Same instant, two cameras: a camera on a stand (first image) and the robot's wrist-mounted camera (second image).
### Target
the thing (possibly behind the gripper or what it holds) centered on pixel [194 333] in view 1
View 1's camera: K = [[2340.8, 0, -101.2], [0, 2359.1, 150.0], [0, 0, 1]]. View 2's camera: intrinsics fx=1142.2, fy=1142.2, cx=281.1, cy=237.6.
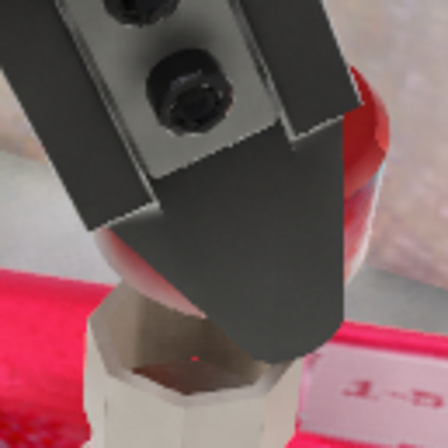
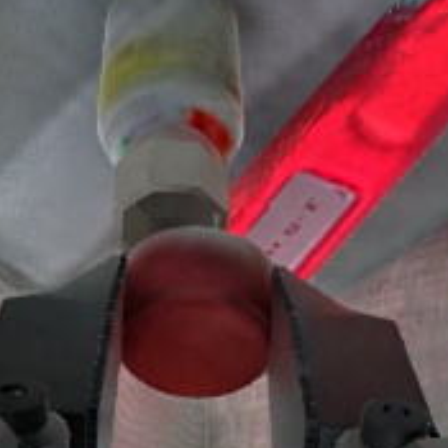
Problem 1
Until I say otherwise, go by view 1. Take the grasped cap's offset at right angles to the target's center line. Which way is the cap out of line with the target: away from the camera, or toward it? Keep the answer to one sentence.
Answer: It is out of line away from the camera.
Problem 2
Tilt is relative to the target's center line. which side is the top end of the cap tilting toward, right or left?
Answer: right
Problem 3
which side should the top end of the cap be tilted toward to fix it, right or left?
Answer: left
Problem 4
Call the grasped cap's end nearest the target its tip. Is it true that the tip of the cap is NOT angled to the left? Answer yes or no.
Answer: no
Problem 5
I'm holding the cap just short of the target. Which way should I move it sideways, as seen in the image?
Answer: Left.
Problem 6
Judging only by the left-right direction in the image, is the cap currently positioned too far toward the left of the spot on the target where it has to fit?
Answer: No
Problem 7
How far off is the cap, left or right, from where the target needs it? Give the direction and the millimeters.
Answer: 1.9 mm right
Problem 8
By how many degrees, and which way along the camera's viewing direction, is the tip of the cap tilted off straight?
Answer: 4° away from the camera
